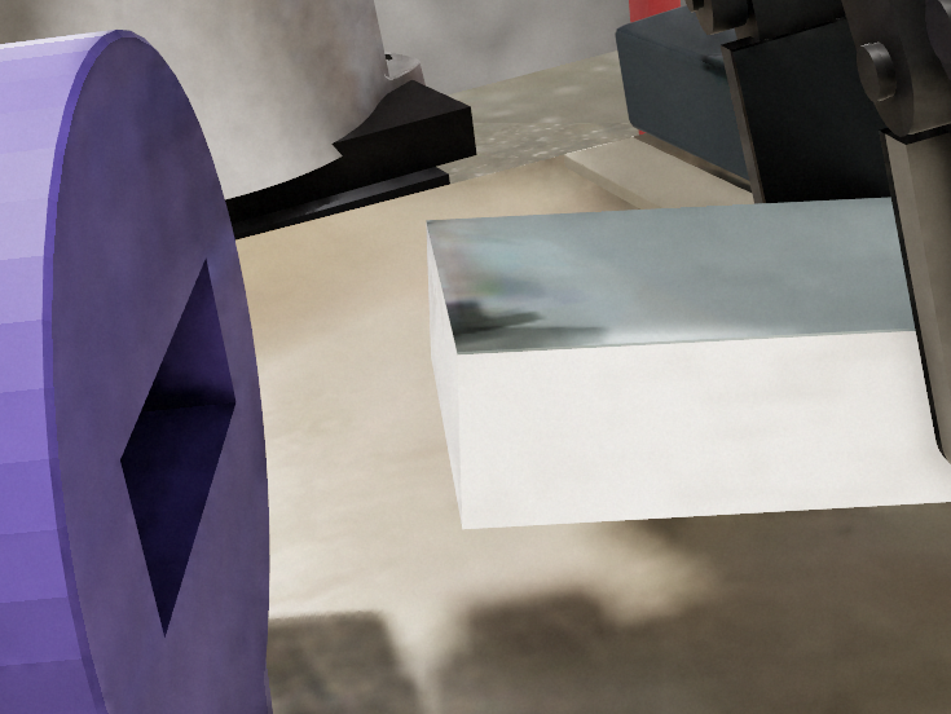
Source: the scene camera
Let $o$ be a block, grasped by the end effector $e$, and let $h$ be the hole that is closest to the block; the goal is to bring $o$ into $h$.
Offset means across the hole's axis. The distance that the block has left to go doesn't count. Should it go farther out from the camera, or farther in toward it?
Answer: Farther out from the camera, 12.0 mm.

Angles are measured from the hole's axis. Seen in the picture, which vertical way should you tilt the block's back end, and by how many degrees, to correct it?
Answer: Up, 3°

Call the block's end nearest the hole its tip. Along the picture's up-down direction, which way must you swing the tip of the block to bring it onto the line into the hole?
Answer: Downward

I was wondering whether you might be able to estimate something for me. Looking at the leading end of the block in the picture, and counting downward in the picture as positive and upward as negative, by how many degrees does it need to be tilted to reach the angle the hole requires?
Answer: +3°

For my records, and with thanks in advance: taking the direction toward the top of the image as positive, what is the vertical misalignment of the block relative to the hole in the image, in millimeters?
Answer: +5.4 mm

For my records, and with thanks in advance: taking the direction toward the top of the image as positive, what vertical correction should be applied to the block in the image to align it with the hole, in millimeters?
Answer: -5.4 mm

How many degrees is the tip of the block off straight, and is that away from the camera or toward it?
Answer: 7°, toward the camera
